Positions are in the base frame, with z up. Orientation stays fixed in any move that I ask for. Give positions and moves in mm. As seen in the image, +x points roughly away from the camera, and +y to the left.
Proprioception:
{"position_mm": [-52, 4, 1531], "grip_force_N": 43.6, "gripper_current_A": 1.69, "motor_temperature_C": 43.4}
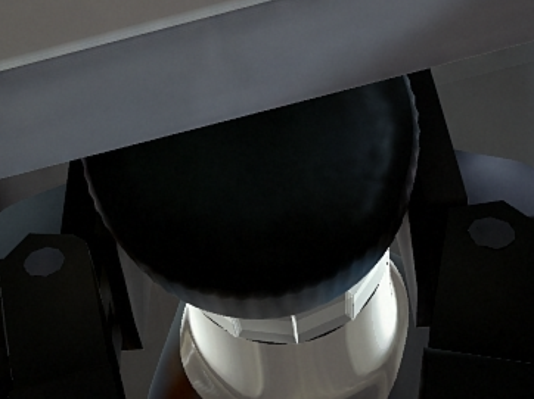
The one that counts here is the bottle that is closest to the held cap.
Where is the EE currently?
[-52, 4, 1531]

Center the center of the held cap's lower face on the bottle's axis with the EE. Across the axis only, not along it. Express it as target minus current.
[3, -2, 0]
